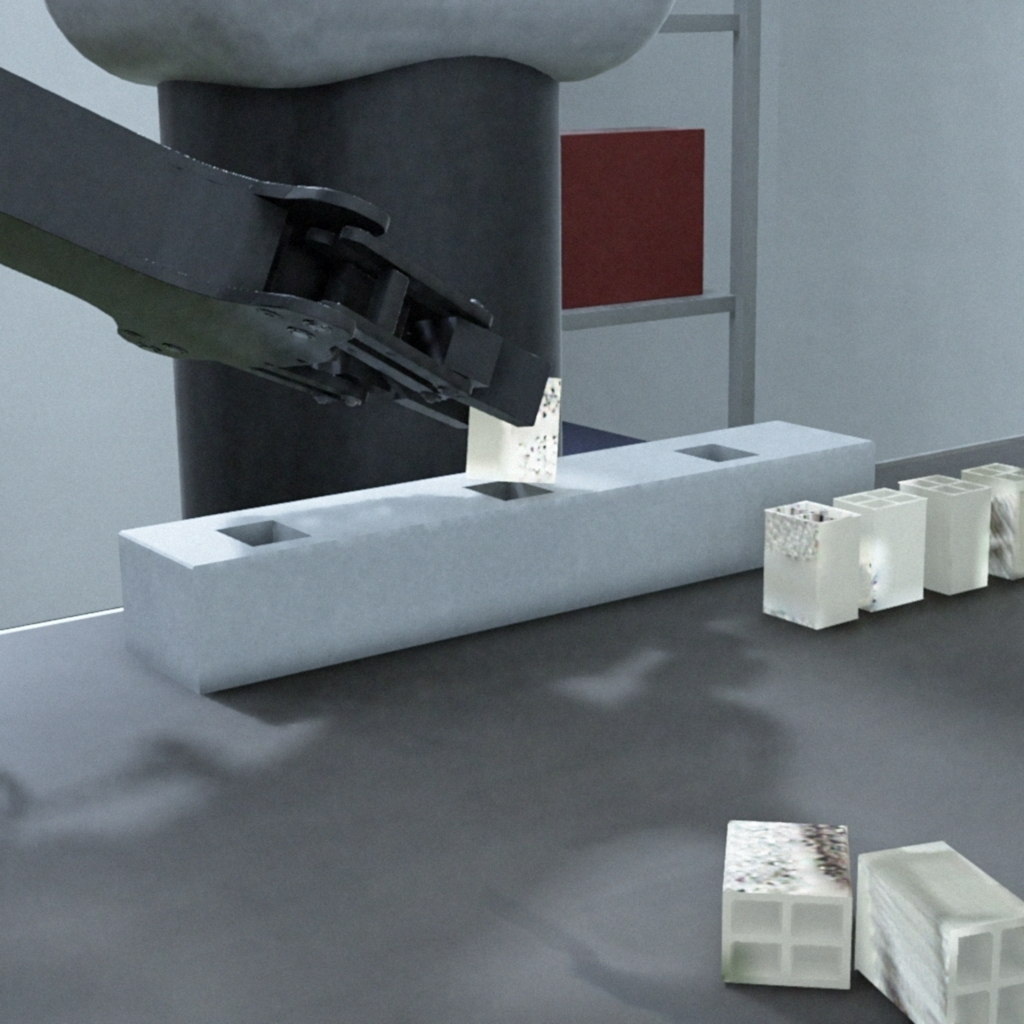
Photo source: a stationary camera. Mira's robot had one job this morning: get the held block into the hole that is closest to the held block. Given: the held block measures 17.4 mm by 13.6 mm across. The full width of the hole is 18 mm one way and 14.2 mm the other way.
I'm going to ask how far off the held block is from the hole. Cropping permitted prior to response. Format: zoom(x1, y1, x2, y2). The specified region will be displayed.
zoom(380, 340, 580, 540)
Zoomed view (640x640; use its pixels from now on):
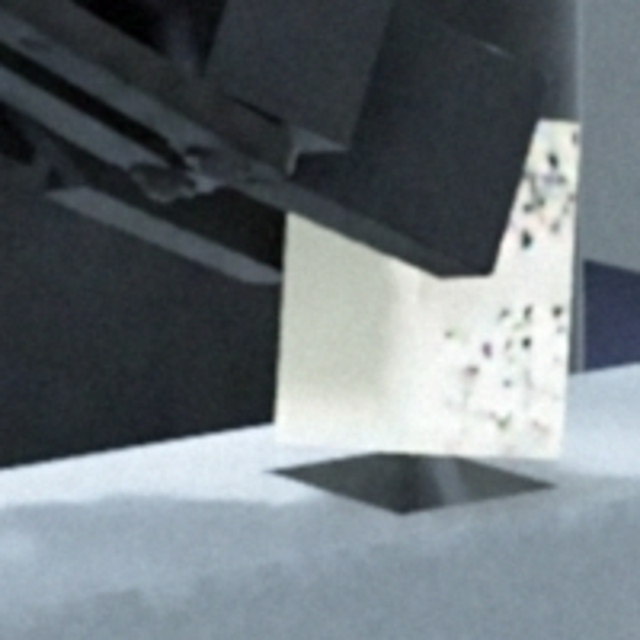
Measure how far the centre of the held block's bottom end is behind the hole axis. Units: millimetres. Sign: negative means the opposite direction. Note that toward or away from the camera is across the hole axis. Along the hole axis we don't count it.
-2
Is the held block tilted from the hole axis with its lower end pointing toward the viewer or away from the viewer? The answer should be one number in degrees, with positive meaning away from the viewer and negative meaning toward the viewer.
-12.3
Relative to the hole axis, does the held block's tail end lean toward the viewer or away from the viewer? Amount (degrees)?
12.3 degrees away
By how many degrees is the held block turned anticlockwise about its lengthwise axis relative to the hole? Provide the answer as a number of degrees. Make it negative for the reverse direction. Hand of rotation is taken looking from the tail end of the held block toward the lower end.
+1.0
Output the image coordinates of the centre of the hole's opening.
(410, 478)
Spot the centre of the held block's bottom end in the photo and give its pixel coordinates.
(417, 450)
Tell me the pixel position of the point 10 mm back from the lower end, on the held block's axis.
(425, 312)
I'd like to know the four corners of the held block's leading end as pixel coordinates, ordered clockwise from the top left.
(271, 441), (420, 449), (565, 459), (413, 451)
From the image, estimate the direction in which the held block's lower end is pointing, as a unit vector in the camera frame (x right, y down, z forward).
[-0.06, 1.00, 0.03]
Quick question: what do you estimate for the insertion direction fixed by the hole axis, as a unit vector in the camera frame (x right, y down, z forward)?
[0.01, 0.97, 0.24]
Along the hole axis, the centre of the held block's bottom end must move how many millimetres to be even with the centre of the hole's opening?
2 mm
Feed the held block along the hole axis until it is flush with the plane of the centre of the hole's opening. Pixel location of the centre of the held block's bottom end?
(417, 483)
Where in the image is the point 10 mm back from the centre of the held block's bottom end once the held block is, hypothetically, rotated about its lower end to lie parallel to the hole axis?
(415, 314)
